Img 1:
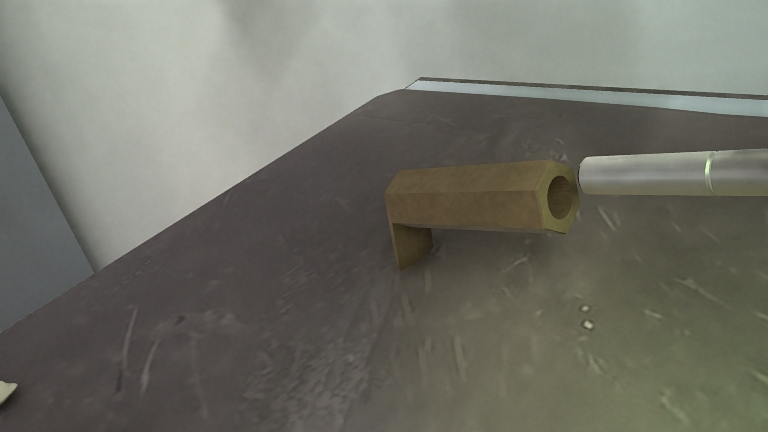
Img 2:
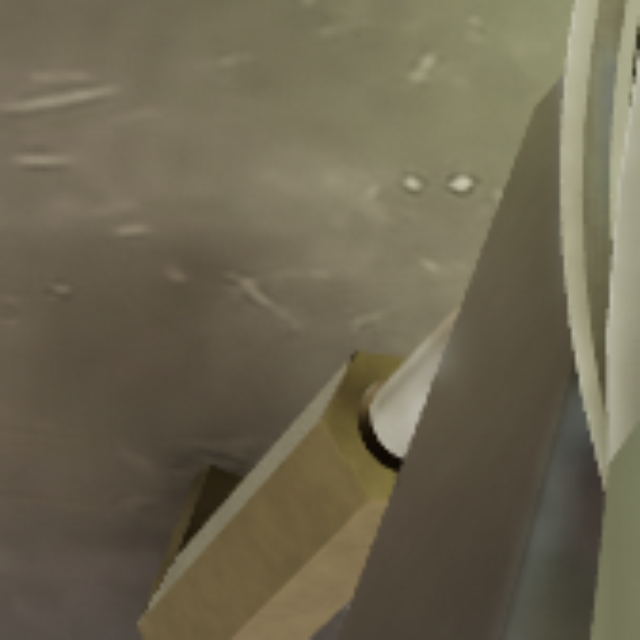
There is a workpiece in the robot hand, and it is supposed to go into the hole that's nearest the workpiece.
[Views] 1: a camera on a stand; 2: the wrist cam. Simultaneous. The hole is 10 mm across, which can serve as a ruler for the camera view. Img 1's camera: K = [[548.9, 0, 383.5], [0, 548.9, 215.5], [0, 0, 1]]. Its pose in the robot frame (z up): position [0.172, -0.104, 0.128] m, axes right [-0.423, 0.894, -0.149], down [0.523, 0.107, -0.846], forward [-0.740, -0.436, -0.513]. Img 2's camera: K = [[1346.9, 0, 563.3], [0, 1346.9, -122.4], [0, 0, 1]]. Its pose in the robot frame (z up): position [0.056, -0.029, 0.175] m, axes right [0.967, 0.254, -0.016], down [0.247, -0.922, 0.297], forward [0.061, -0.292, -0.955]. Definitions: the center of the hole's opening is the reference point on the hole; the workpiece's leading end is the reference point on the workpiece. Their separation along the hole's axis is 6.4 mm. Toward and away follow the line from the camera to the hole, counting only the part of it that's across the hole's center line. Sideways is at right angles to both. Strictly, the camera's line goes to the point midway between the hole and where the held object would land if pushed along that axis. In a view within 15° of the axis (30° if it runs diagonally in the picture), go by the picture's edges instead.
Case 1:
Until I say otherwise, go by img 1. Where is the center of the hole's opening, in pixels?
(560, 197)
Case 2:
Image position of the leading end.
(585, 175)
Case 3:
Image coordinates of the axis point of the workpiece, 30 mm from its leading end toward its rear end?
(746, 172)
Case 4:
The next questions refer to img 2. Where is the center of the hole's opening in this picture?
(402, 426)
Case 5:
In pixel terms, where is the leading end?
(404, 424)
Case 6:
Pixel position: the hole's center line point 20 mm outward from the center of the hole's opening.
(500, 324)
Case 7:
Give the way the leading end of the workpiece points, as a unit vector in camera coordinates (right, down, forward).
[-0.53, 0.69, 0.50]
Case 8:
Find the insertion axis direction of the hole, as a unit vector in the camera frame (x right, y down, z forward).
[-0.52, 0.68, 0.52]
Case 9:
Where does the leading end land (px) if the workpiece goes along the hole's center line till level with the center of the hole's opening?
(375, 454)
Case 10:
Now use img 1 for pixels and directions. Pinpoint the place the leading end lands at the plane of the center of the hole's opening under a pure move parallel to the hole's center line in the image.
(559, 176)
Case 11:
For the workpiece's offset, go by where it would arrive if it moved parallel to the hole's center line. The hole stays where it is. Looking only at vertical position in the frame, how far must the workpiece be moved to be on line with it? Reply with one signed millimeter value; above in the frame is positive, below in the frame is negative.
-4.6 mm
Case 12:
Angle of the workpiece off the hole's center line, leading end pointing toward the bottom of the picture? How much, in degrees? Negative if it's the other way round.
-1.3
